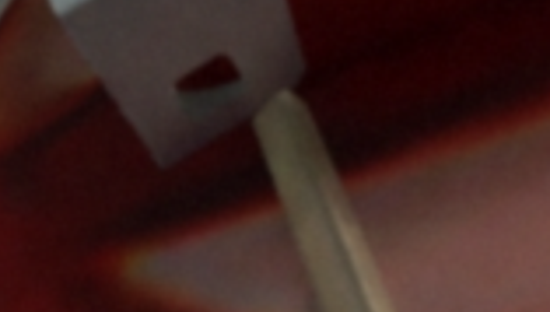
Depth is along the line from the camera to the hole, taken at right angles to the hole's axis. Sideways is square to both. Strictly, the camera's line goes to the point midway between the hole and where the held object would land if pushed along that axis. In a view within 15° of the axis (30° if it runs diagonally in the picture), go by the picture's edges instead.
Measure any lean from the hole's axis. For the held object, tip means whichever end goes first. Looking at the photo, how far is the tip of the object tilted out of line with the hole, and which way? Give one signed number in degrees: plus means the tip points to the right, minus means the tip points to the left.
5°
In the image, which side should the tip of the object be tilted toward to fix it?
Left
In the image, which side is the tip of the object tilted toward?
Right
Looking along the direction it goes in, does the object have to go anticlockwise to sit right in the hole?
No
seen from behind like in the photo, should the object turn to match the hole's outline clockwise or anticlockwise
clockwise
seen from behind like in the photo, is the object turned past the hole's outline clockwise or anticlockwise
anticlockwise
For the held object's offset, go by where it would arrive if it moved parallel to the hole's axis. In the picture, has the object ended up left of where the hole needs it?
No
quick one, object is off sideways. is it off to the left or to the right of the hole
to the right
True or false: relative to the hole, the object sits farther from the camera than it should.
True
